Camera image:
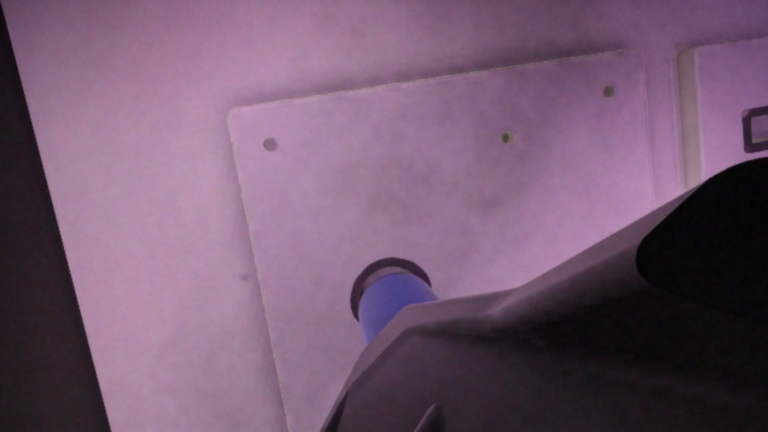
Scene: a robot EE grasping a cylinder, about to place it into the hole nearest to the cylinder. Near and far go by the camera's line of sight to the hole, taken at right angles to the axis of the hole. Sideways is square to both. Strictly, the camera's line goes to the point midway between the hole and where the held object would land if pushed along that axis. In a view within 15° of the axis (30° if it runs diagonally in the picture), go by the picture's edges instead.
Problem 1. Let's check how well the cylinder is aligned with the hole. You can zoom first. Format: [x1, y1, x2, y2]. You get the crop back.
[290, 180, 530, 420]
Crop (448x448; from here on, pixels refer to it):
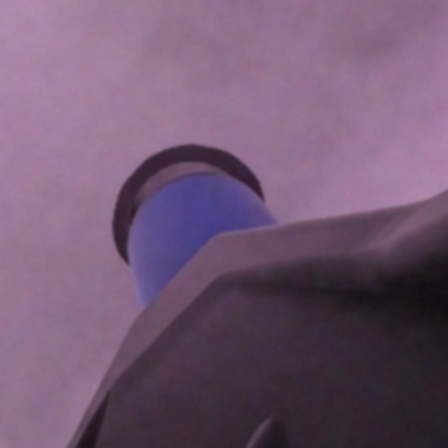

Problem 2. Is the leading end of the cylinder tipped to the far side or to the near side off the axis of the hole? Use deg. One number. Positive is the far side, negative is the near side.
+1

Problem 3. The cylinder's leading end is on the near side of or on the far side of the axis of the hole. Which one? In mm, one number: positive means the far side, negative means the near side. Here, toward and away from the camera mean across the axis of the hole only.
-8.3

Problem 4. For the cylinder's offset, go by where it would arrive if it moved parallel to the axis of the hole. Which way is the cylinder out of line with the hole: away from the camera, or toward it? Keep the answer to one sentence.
It is out of line toward the camera.
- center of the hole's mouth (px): [189, 220]
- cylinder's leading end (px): [201, 243]
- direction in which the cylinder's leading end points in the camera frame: [-0.12, -0.12, 0.99]
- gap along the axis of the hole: 32.9 mm
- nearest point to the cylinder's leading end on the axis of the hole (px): [233, 306]
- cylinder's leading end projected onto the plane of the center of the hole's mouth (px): [164, 170]
